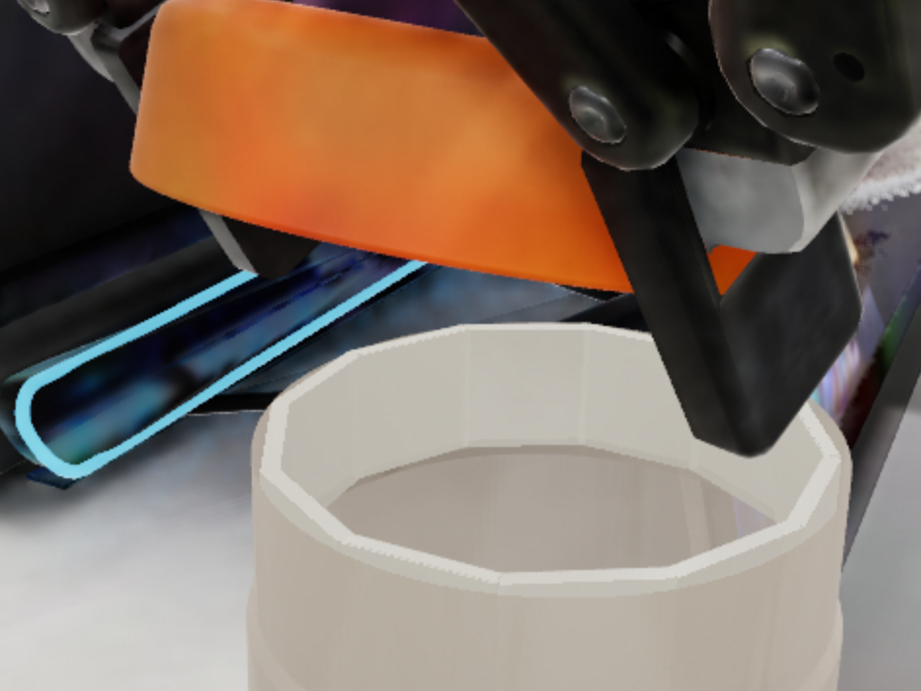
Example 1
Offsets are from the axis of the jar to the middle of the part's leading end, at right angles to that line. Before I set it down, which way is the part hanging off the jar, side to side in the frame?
Left

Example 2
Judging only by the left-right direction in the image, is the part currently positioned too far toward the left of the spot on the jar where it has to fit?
Yes

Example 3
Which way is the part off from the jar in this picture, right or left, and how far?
Left, 9.1 mm

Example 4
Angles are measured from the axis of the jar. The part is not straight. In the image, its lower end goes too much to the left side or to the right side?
left

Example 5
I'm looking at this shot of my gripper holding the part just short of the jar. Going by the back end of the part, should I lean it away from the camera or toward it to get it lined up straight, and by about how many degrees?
Toward the camera, 12°

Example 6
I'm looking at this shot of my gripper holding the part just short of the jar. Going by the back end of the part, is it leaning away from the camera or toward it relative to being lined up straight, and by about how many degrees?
Away from the camera, 12°

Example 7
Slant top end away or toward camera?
toward
